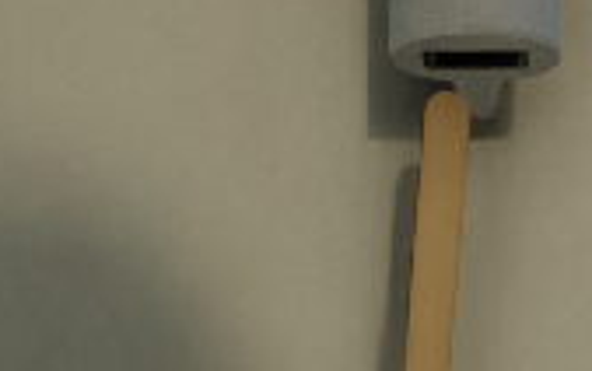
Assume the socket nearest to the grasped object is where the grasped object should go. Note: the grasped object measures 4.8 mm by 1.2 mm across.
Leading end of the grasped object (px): [448, 93]
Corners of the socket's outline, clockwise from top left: [430, 52], [520, 52], [519, 67], [433, 67]
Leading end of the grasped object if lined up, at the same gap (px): [475, 91]
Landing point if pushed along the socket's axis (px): [449, 61]
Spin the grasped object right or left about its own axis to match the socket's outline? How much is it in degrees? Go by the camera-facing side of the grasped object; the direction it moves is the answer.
Hard to tell from this view: somewhere between 20° left and 15° right. A closer look or another angle would help.
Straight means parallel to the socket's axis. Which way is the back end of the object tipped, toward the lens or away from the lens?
Toward the lens
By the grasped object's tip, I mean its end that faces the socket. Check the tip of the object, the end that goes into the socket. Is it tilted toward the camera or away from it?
Away from it
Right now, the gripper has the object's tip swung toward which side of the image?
Right
